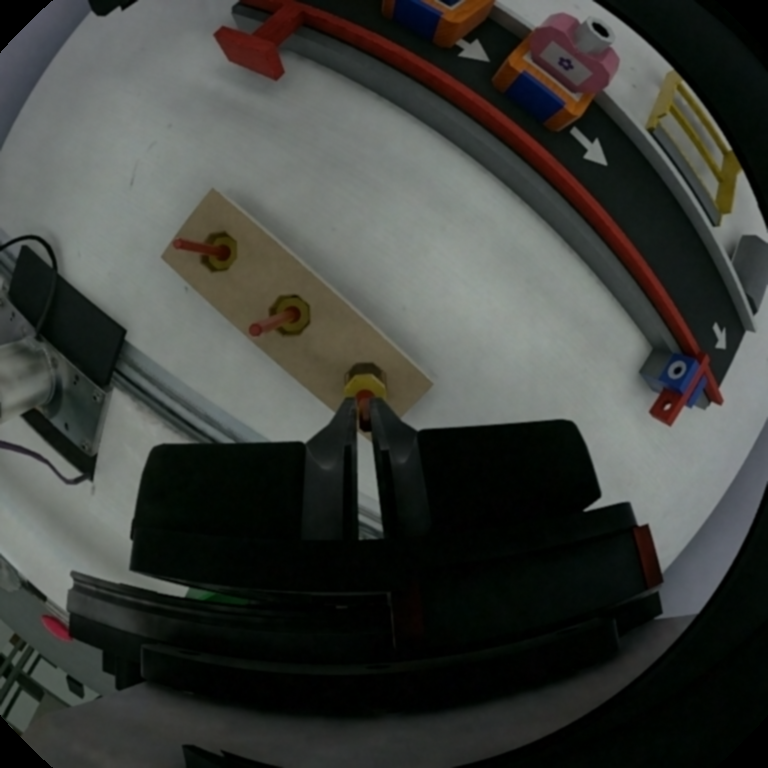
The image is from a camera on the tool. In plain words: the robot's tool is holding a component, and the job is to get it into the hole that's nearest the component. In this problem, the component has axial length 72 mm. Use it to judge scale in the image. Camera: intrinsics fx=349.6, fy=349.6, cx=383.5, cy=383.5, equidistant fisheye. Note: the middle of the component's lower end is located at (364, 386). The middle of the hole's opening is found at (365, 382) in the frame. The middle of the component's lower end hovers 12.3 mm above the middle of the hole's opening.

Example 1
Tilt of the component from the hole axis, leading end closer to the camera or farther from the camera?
Farther
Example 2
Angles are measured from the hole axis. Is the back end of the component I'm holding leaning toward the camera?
Yes.
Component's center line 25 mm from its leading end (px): (365, 397)
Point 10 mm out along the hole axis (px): (365, 386)
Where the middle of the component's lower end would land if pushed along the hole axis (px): (364, 381)
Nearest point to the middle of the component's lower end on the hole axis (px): (366, 387)
